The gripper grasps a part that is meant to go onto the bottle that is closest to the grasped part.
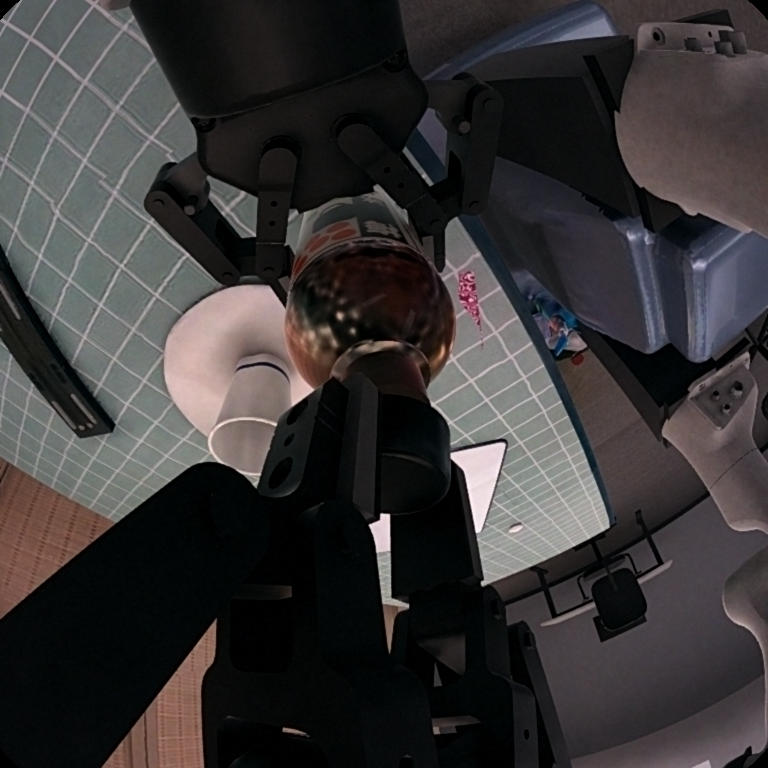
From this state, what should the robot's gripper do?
Tilt the part's tail end 13.3° right and 2.6° away from the camera, pivoting on its leading end. Then push it straight on.
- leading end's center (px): (392, 435)
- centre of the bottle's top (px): (387, 417)
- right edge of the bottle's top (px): (432, 408)
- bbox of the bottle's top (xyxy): [342, 384, 431, 445]
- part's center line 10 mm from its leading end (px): (389, 465)
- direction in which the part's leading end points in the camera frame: [0.10, -0.67, 0.74]
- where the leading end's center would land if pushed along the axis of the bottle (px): (388, 418)
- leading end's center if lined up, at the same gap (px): (391, 435)
